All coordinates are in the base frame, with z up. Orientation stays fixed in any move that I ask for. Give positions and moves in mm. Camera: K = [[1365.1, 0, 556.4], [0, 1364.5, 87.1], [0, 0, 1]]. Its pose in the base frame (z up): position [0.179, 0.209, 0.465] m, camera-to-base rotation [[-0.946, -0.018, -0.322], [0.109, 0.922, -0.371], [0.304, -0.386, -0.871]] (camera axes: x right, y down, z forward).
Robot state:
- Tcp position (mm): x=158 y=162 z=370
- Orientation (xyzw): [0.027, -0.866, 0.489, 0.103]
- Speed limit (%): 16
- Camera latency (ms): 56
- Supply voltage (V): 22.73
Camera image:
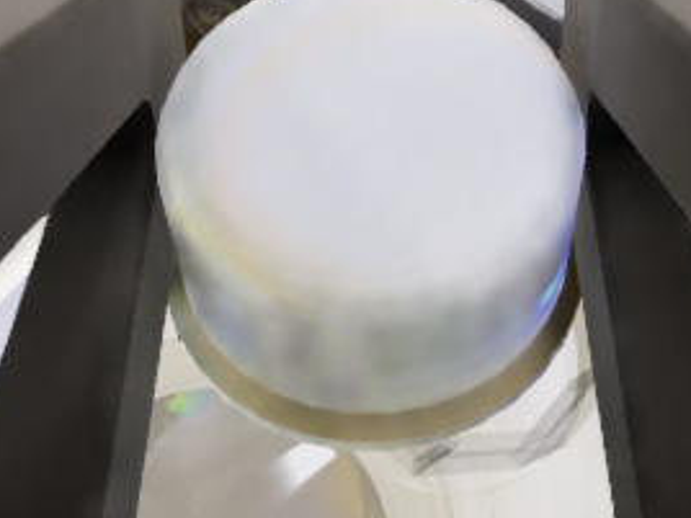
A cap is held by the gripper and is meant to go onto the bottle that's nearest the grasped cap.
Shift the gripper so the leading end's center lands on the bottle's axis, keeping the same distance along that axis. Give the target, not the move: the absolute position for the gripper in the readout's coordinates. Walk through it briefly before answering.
Now at x=158 y=162 z=370
Move by x=-11 y=3 z=0
x: 158 - 11 = 147
y: 162 + 3 = 165
z: 370 + 0 = 370
Answer: x=147 y=165 z=370

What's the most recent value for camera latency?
56 ms
